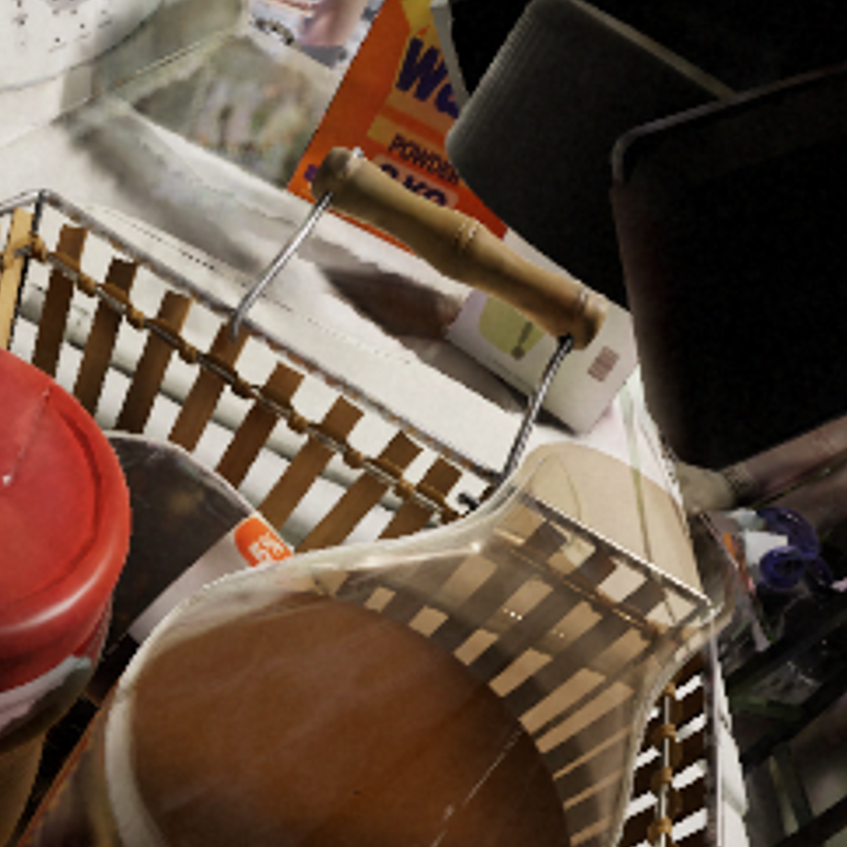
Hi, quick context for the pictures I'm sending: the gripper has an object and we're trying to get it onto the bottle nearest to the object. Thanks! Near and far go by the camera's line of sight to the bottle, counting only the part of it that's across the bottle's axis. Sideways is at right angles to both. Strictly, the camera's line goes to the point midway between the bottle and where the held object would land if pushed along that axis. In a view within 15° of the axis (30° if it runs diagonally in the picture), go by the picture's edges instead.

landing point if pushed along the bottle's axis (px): (454, 465)
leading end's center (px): (614, 237)
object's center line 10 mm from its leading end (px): (683, 128)
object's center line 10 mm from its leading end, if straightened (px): (685, 129)
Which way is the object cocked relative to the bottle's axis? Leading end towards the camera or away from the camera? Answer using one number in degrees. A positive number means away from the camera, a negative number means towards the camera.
0.9
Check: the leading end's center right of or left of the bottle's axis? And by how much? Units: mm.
left, 17.1 mm
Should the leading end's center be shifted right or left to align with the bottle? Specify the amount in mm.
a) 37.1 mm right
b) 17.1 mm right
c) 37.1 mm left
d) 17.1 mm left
b
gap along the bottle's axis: 25.1 mm
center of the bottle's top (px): (632, 534)
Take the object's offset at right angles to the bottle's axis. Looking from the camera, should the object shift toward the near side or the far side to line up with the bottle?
Far side
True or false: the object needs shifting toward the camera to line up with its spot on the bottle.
False
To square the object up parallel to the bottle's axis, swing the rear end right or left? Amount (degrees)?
right, 1.0°
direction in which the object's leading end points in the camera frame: [-0.45, 0.79, 0.40]
